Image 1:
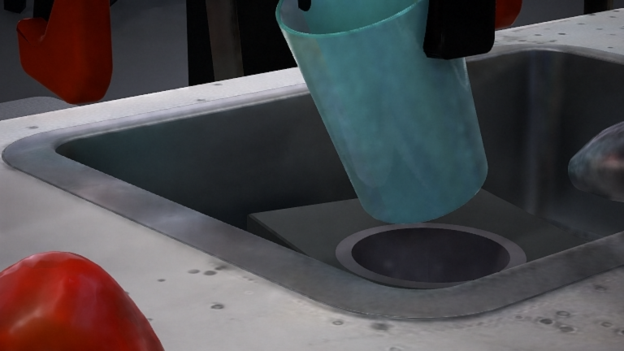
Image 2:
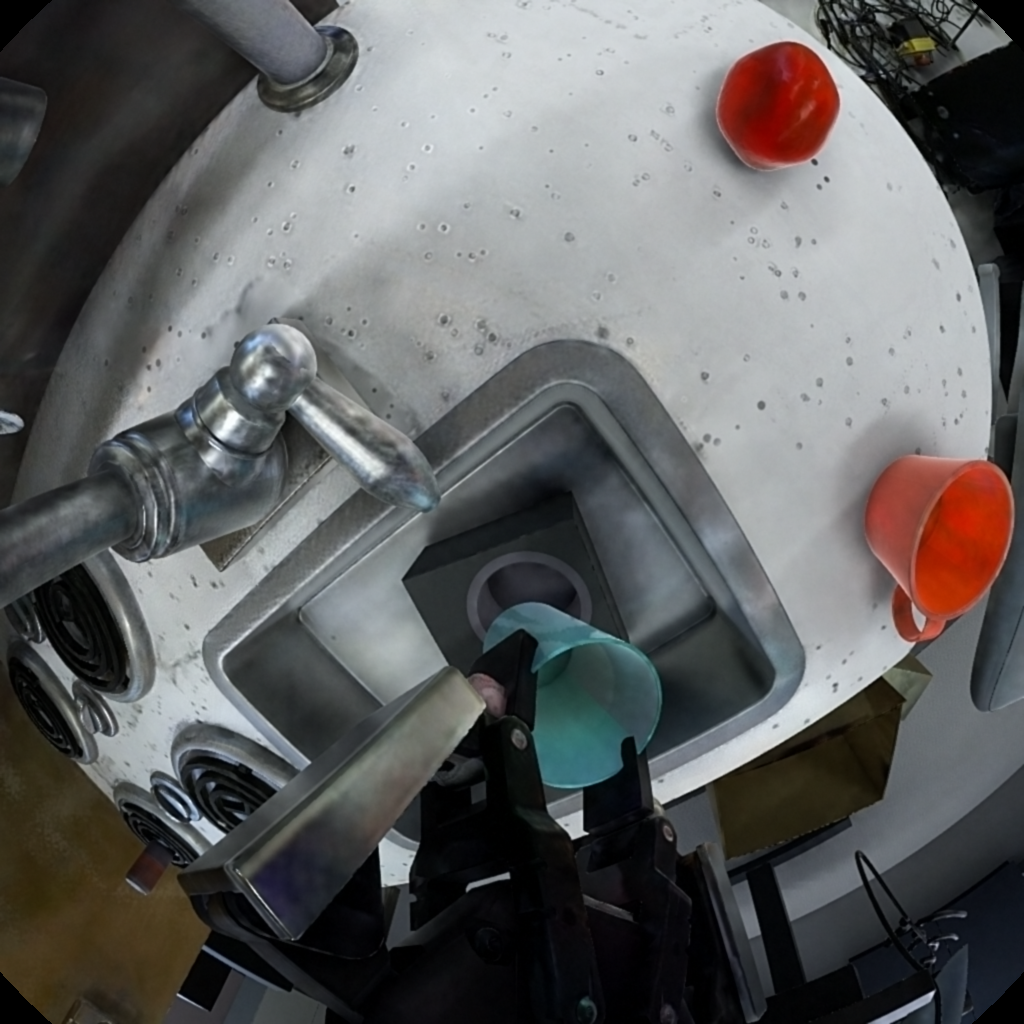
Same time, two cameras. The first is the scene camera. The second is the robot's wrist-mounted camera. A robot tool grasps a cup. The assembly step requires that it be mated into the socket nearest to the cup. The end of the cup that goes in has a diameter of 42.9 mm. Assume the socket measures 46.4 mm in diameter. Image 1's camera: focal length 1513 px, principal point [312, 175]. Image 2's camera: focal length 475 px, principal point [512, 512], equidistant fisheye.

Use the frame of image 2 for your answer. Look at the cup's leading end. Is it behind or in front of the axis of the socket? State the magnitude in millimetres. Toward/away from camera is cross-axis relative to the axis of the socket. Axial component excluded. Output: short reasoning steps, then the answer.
Image 2: leading end at [528, 647], socket at [528, 610]
Image 1: leading end at [424, 184], socket at [430, 253]
Let g be the gap along the axis, d the offset away from image 2's camera, and s the offset to the right in image 2
s ≈ 2.2 mm
In image 2 it looks 15.1 mm out along the axis: 0.5 g + 0.87 d - 0.01 s = 15.1
In image 1 it looks 20.0 mm out along the axis: 0.94 g + 0.34 d - 0.01 s = 20.0
Solving: g = 19.0 mm, d = 6.5 mm
Answer: behind, 6.5 mm
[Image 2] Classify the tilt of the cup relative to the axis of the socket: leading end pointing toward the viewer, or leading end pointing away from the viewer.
away
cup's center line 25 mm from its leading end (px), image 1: [399, 113]
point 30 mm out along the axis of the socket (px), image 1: [433, 153]
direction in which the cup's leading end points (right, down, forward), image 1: [0.31, 0.79, 0.52]
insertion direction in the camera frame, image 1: [-0.01, 0.96, 0.29]
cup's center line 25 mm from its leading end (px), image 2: [547, 668]
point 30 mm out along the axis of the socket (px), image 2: [523, 648]
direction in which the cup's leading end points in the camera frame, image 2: [-0.24, -0.04, 0.97]
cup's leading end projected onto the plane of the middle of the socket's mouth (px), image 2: [531, 623]
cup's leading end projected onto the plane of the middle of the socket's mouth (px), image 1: [422, 245]
